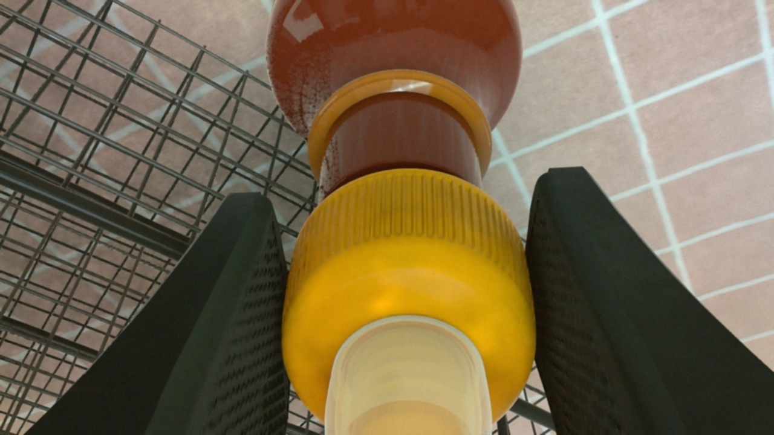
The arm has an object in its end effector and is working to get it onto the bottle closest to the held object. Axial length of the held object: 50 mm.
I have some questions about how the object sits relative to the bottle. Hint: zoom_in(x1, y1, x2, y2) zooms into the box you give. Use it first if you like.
zoom_in(210, 30, 600, 420)
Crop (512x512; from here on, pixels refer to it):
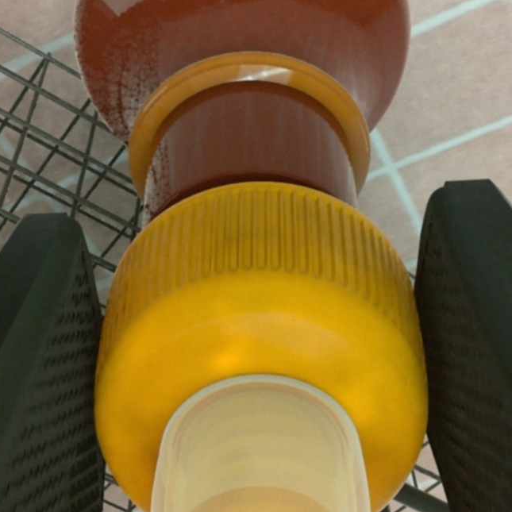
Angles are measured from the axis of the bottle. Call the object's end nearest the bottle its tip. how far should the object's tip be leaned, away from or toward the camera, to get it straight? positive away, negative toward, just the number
-14°
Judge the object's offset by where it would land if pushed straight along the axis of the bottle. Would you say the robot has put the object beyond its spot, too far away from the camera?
Yes
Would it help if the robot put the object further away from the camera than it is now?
No
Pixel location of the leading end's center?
[260, 320]
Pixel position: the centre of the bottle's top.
[251, 260]
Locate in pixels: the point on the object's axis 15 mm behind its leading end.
[262, 406]
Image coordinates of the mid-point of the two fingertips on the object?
[258, 281]
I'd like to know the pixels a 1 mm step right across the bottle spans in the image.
9.1
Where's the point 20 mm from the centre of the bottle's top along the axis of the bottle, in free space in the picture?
[256, 404]
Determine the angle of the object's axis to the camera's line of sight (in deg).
32
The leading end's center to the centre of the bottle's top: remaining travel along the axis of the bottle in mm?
7 mm
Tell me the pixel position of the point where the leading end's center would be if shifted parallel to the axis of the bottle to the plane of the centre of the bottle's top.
[258, 278]
